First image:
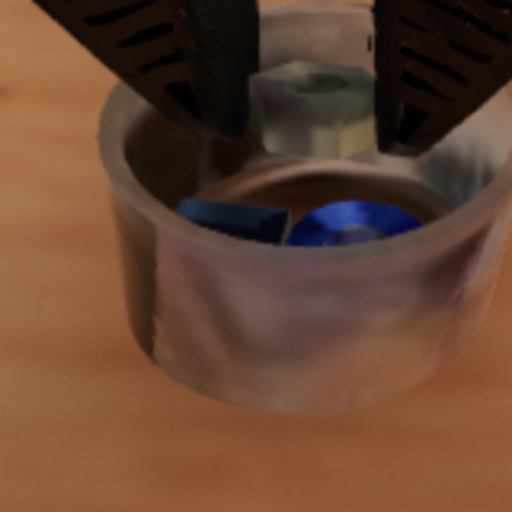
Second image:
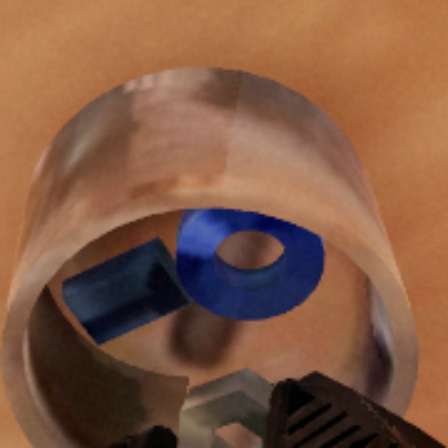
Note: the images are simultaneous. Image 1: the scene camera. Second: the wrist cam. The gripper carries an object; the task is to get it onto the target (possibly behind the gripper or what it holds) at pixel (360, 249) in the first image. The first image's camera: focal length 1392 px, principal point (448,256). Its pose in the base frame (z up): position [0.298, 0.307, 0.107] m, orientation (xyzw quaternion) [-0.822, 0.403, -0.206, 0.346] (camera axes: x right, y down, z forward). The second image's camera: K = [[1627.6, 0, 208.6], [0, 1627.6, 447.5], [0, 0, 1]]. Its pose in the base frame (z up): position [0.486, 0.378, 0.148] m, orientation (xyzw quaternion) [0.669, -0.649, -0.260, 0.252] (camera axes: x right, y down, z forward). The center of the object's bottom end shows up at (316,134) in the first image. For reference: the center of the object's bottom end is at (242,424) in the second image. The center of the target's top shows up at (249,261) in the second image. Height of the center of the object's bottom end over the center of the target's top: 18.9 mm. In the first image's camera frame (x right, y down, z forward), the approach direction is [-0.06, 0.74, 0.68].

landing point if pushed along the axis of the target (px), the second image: (243,309)
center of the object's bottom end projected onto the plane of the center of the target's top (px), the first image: (317,279)
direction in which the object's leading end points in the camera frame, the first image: [-0.06, 0.89, 0.44]
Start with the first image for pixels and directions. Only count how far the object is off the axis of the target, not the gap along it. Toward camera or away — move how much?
4.7 mm away from the camera.
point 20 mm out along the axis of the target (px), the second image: (249,383)
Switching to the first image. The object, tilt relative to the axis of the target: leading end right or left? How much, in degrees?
1.1° left
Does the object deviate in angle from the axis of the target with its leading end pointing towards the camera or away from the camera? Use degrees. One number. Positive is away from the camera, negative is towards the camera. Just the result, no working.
-16.0
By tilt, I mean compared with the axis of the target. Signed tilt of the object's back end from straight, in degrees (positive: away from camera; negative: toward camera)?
+16.0°
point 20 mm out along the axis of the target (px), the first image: (363,95)
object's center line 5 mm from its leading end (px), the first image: (317,83)
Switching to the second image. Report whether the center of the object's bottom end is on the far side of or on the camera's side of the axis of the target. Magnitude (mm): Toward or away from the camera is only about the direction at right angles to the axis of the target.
6.4 mm to the far side
